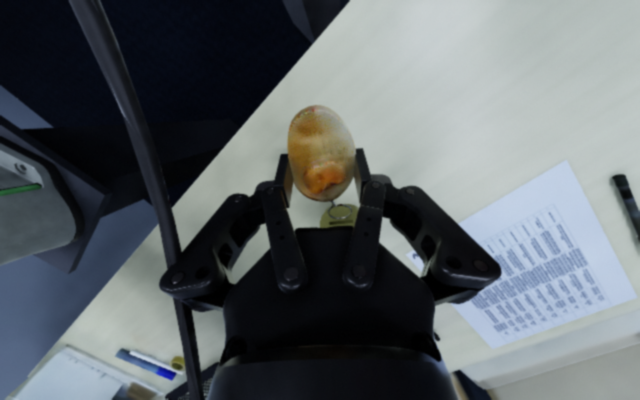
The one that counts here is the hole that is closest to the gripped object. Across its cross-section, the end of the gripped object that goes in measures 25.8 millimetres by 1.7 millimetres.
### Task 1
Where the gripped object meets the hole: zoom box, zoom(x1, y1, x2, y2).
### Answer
zoom(300, 150, 400, 250)
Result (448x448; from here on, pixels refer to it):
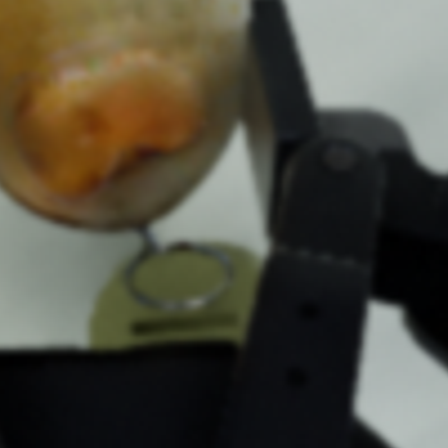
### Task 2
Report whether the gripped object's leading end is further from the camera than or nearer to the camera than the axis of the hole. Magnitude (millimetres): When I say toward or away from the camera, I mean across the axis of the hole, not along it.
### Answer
2.4 mm nearer
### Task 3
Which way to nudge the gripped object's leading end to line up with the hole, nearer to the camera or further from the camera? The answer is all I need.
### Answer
Further
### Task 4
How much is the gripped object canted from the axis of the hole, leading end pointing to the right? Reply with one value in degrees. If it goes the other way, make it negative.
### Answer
-1
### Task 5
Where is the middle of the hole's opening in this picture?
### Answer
(184, 324)
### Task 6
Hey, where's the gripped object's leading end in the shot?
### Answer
(182, 307)
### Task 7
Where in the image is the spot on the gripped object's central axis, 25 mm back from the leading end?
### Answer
(174, 246)
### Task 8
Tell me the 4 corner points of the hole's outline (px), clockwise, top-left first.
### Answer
(129, 322), (239, 312), (241, 326), (130, 336)
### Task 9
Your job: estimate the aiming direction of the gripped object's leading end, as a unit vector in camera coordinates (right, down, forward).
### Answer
[0.15, 0.62, 0.77]
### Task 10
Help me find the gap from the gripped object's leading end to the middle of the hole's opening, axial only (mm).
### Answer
11.5
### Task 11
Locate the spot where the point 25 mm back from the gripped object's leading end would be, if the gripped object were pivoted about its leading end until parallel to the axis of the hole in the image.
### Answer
(172, 247)
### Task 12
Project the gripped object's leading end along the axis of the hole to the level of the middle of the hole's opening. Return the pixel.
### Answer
(186, 332)
